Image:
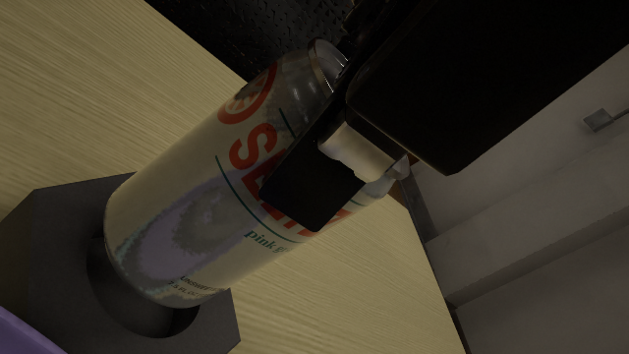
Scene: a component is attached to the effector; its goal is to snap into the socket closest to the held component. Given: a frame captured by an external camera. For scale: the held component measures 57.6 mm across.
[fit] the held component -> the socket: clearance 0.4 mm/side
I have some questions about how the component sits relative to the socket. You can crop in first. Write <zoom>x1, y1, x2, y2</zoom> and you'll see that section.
<zoom>0, 4, 350, 354</zoom>
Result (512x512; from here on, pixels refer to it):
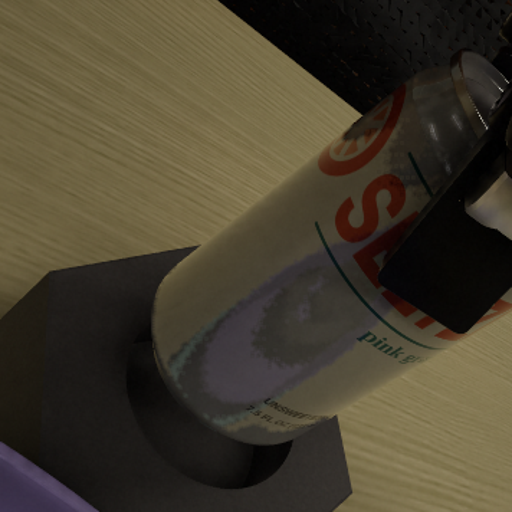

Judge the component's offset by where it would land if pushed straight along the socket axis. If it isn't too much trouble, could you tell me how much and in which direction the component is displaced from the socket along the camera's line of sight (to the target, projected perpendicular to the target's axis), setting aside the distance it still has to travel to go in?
6.4 mm toward the camera

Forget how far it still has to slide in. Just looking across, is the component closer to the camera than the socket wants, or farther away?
closer
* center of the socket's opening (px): [219, 393]
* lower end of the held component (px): [226, 359]
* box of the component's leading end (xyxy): [150, 286, 291, 439]
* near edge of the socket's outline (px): [151, 445]
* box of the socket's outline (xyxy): [126, 308, 294, 489]
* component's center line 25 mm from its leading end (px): [287, 318]
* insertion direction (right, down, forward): [-0.76, 0.53, 0.37]
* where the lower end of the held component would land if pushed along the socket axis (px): [191, 385]
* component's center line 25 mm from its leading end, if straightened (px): [285, 316]
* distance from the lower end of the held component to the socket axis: 9.3 mm
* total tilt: 2°
